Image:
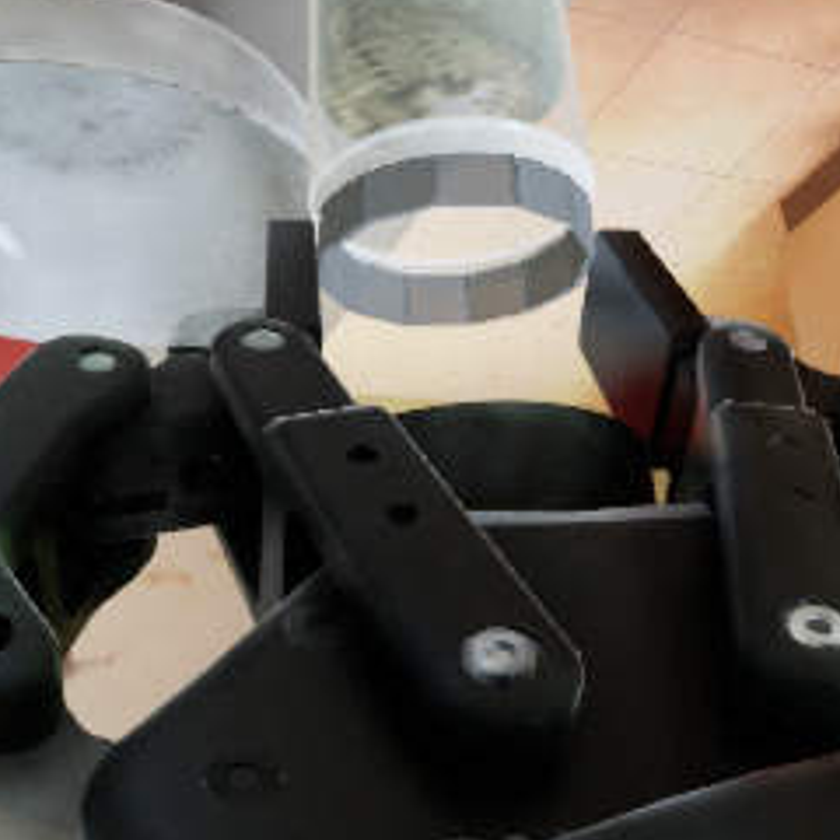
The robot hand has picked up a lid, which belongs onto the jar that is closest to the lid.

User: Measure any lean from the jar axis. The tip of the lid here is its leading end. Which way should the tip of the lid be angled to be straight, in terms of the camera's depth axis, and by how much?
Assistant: Toward the camera, 7.3°

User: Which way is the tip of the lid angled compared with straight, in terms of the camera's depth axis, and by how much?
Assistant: Away from the camera, 7.3°

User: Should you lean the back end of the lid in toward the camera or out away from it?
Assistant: away

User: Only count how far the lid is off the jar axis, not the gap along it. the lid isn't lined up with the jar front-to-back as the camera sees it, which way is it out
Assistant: forward, toward the camera

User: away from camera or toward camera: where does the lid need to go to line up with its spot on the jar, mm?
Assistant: away from camera, 6.4 mm
